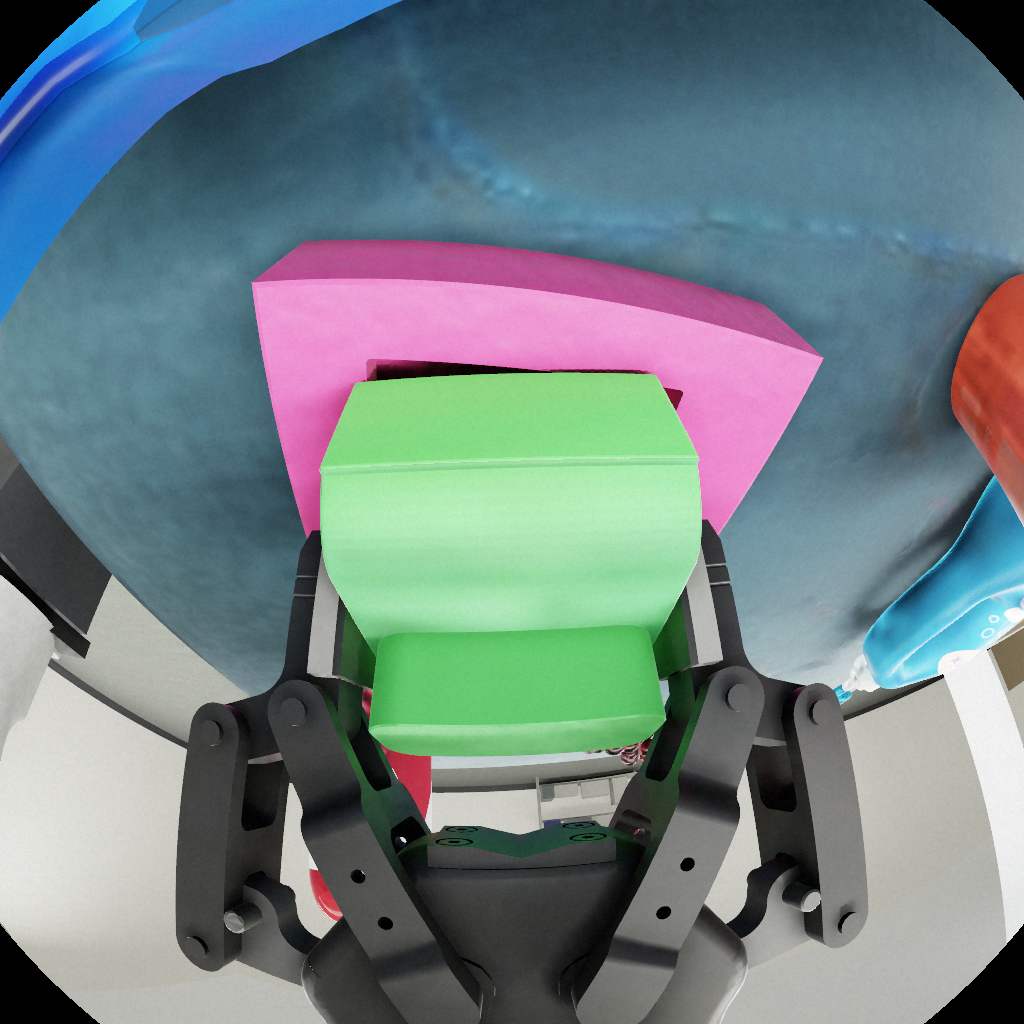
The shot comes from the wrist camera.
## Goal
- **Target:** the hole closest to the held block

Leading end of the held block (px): (508, 486)
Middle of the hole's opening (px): (511, 489)
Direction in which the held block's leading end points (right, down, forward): [-0.03, -0.74, 0.68]
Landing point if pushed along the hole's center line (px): (508, 480)
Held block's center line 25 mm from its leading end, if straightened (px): (514, 571)
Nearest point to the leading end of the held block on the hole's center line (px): (511, 494)
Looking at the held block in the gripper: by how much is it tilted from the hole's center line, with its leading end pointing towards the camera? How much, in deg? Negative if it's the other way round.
0
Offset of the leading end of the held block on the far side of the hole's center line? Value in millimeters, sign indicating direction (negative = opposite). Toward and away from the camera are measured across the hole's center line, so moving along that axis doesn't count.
-2.8
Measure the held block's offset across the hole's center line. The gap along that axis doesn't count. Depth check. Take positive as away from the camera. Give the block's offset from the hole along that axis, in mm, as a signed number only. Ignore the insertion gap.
-2.8
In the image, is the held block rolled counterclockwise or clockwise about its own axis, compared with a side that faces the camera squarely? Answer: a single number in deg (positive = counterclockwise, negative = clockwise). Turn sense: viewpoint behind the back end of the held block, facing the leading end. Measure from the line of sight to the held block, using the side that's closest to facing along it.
-1
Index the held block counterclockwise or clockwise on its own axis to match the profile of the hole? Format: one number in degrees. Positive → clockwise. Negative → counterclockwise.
9
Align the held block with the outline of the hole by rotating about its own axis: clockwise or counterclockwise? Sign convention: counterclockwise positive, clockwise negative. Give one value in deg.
-9
